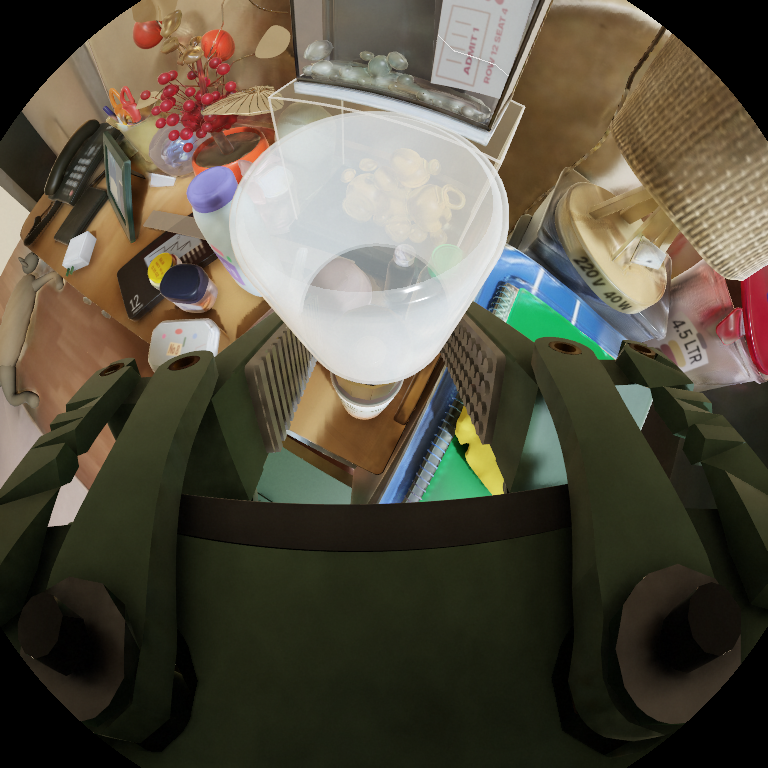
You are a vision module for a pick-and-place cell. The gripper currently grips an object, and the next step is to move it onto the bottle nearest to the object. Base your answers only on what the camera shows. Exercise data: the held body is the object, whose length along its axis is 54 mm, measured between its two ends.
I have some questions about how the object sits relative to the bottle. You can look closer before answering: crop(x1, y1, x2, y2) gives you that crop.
crop(240, 30, 660, 450)
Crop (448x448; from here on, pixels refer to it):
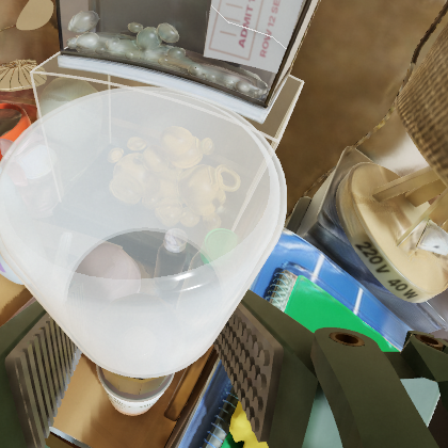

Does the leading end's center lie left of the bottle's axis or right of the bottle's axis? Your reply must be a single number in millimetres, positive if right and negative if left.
-0.2

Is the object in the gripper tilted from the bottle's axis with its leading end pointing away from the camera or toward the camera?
away

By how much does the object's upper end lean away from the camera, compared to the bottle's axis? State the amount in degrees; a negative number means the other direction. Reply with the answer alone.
-2

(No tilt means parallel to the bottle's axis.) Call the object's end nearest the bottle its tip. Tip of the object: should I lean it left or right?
Left.

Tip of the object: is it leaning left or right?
Right.

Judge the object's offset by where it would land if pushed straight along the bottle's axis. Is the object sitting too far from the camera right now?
No

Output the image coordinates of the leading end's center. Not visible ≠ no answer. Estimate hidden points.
[144, 296]

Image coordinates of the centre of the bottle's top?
[139, 336]

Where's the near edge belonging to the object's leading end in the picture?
[134, 377]

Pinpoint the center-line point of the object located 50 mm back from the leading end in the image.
[135, 176]

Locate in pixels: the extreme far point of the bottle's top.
[145, 293]

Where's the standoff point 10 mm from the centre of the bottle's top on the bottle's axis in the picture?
[140, 328]

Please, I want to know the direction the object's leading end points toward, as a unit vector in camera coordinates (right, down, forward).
[0.00, 0.14, 0.99]

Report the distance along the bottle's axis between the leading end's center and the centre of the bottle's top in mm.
50.4 mm
